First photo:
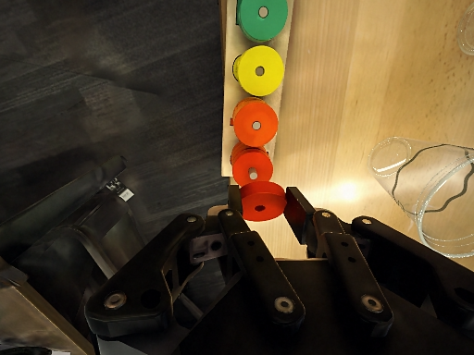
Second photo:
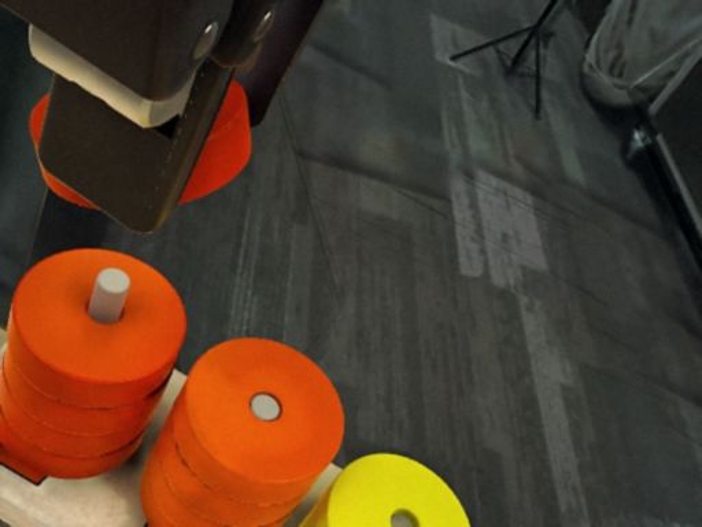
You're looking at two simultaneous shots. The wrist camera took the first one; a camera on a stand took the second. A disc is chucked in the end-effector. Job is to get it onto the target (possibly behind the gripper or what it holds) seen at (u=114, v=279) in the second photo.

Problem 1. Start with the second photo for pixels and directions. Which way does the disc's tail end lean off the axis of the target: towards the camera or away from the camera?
Away
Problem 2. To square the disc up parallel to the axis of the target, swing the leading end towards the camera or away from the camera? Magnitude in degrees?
Away, 8 deg
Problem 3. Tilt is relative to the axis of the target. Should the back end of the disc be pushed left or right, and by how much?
Right, 24°
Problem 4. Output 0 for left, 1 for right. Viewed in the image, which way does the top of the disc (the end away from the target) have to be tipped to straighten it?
1
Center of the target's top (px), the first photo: [253, 176]
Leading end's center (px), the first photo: [259, 196]
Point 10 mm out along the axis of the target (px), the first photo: [255, 181]
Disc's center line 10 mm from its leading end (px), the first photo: [261, 208]
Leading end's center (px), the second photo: [149, 156]
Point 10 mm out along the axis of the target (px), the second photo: [124, 247]
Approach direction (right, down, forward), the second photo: [-0.39, 0.65, 0.65]
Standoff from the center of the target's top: 35 mm
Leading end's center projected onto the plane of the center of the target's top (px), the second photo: [111, 278]
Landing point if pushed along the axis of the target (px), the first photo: [253, 176]
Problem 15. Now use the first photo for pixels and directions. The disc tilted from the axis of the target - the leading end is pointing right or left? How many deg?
Right, 7 deg
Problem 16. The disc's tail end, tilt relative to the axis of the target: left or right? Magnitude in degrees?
Left, 7 deg
